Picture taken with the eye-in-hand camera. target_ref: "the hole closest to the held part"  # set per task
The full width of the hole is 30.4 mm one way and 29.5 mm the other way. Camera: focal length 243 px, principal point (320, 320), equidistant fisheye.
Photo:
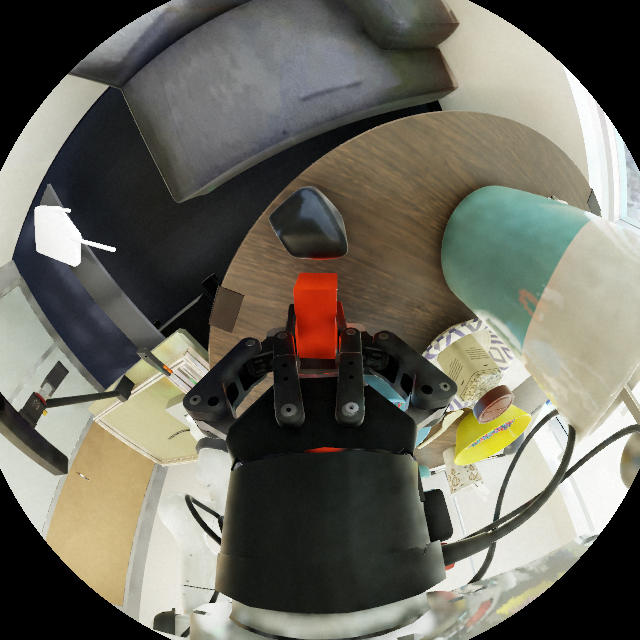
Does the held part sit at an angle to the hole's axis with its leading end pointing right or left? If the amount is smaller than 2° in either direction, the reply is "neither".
Right
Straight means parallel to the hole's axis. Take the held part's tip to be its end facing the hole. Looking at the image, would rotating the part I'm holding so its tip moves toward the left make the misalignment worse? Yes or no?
No
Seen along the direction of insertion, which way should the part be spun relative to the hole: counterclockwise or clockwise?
It should be spun counterclockwise.
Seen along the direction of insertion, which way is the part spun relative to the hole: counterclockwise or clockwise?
It's spun clockwise.
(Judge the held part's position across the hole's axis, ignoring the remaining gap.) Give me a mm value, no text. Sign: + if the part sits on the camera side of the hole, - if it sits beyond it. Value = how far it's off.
-9
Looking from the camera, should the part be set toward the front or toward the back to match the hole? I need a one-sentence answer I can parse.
It should be set toward the front.
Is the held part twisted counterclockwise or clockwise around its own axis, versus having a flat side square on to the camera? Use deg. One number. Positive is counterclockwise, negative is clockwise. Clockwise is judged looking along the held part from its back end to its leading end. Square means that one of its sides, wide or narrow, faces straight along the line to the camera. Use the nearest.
-5
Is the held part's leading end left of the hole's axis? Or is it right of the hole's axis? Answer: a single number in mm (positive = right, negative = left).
0
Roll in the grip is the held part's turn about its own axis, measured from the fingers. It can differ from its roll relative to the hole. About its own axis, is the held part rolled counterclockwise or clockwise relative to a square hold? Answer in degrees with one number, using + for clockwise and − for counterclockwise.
+7
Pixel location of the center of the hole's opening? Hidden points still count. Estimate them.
(318, 355)
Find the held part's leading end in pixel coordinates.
(318, 347)
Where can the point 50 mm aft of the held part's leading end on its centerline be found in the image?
(316, 292)
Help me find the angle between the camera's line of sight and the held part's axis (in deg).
50°
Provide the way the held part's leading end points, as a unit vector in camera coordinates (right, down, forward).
[0.02, 0.84, 0.55]
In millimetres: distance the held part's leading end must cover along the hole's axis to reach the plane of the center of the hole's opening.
2 mm
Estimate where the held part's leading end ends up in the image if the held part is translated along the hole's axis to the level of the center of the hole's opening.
(318, 348)
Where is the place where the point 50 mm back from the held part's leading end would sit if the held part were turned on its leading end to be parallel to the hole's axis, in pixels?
(320, 292)
